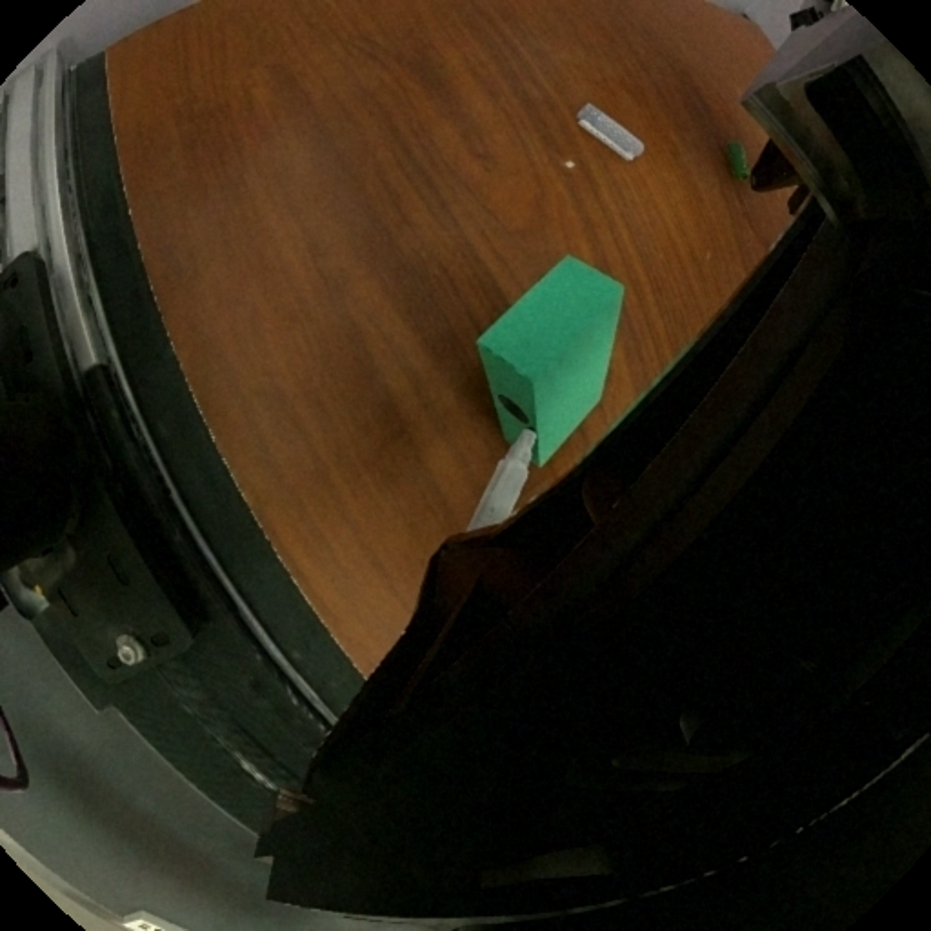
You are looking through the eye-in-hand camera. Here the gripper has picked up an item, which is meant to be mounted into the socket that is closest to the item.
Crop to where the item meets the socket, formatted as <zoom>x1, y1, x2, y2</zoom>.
<zoom>420, 380, 610, 570</zoom>
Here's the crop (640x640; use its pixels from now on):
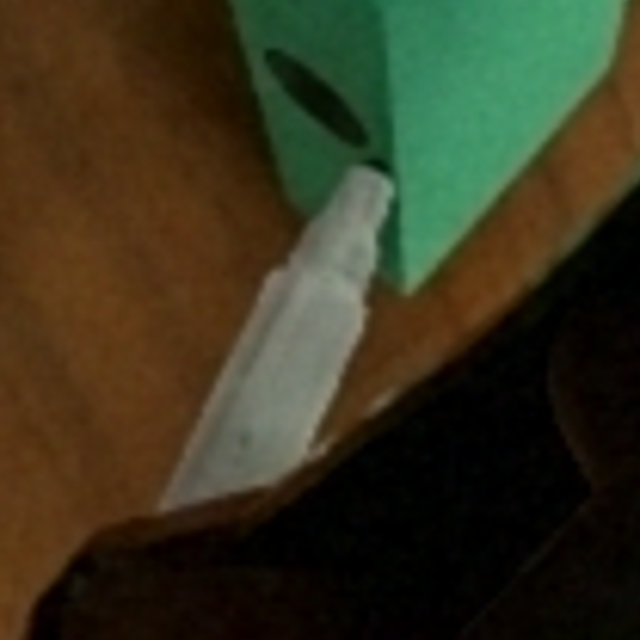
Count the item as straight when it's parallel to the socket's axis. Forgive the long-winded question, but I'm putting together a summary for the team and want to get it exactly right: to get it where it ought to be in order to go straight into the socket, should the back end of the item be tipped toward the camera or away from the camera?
Away
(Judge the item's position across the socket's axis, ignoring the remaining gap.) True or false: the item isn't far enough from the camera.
True
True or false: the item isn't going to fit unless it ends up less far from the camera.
False
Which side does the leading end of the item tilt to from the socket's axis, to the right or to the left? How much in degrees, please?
Left, 15.8 deg
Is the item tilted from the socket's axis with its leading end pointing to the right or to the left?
Left
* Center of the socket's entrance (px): (315, 98)
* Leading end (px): (379, 160)
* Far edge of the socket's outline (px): (306, 110)
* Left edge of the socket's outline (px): (270, 57)
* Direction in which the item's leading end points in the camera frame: [0.43, -0.85, 0.29]
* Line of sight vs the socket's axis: 74.9 deg
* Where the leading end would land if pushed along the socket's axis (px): (396, 142)
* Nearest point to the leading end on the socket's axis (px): (299, 114)
